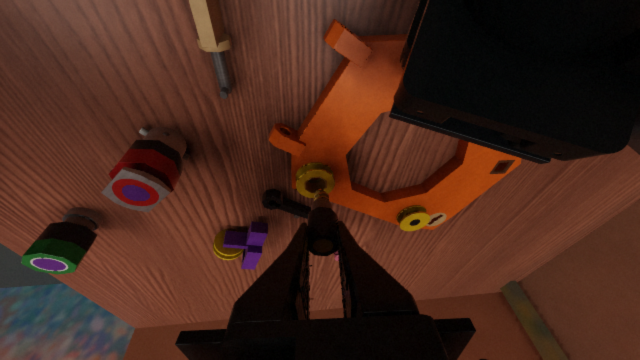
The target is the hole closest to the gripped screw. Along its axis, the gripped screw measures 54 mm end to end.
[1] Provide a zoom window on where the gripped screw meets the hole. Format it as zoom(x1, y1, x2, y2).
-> zoom(250, 170, 350, 270)
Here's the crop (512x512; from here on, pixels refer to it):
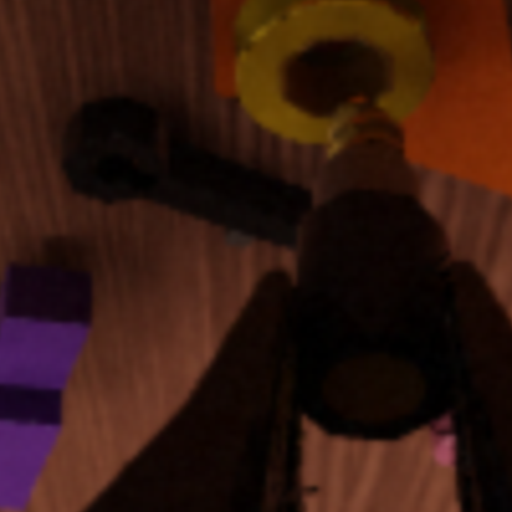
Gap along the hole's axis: 12.7 mm
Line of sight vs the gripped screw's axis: 39 deg
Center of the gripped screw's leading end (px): (365, 121)
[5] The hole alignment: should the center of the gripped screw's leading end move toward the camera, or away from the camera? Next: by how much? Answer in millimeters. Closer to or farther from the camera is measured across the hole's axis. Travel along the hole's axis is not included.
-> Away, 2.3 mm
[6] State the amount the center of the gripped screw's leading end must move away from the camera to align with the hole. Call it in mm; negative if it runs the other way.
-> 2.3
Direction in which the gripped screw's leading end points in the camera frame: [-0.02, -0.58, 0.82]
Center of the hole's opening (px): (337, 79)
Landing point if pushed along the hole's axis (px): (356, 66)
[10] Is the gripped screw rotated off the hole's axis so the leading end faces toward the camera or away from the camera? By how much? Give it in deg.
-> Away, 9 deg
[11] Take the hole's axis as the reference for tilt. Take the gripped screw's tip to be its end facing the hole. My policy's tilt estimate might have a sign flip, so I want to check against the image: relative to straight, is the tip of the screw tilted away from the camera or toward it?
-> The tip is tilted away from the camera.
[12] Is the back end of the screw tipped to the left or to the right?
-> left
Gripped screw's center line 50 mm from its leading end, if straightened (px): (409, 399)
